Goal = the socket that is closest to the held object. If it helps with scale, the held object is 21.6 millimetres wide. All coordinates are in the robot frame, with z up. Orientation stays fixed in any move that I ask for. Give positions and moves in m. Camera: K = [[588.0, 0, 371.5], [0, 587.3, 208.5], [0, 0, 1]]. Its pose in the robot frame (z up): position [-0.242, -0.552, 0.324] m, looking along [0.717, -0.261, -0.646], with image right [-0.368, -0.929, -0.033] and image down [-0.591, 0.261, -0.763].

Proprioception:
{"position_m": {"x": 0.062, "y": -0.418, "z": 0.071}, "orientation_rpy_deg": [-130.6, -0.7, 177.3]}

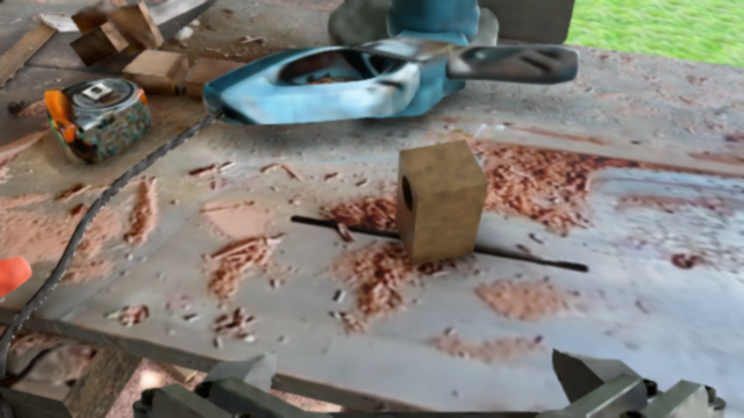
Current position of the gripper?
{"x": 0.062, "y": -0.418, "z": 0.071}
